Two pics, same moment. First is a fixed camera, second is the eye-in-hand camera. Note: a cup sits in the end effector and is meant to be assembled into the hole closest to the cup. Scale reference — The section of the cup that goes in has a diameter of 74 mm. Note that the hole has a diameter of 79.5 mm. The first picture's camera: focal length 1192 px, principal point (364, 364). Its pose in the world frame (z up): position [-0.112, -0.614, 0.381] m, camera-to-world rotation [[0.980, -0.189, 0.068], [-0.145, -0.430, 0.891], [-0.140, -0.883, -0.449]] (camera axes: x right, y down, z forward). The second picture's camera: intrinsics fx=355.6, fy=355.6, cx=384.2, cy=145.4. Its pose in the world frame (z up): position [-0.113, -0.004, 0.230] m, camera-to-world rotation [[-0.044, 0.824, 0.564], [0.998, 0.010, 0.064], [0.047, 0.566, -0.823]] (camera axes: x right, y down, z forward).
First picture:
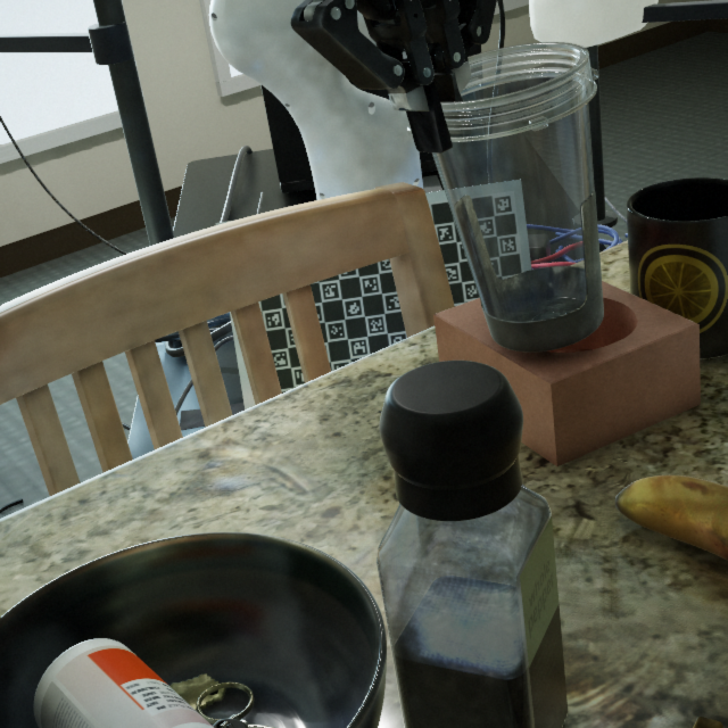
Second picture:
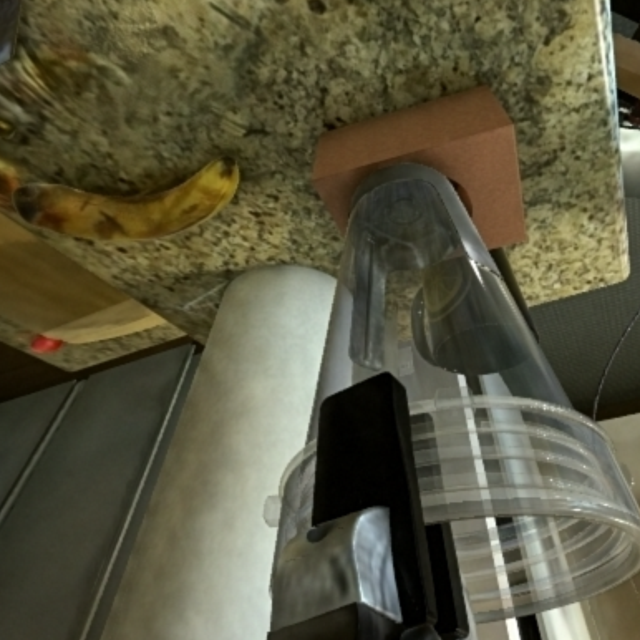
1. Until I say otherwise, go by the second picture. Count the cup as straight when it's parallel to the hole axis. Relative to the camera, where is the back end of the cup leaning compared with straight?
Toward the camera

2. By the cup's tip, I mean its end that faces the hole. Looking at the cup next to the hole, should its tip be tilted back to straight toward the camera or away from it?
Its tip should be tilted back toward the camera.

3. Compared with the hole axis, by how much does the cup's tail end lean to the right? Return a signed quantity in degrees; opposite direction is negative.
1

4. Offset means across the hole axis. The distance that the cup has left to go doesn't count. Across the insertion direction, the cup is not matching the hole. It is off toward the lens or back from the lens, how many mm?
Toward the lens, 19 mm.

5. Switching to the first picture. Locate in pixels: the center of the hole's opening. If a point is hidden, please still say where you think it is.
(570, 322)

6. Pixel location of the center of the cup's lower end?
(547, 325)

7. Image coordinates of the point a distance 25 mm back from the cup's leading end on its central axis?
(540, 289)

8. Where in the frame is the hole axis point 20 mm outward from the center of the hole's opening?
(568, 293)

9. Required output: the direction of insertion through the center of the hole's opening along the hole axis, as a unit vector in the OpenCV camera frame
[0.14, 0.88, 0.45]

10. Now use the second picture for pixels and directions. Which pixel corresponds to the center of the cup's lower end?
(403, 205)

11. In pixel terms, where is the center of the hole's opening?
(415, 217)

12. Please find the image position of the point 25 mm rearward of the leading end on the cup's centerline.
(407, 232)

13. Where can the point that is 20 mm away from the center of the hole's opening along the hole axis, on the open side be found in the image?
(419, 240)

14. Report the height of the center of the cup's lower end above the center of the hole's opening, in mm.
6

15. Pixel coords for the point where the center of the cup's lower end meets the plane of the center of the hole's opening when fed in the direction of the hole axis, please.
(402, 199)

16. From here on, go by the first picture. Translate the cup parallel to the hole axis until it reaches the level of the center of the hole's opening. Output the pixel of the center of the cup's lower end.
(548, 335)
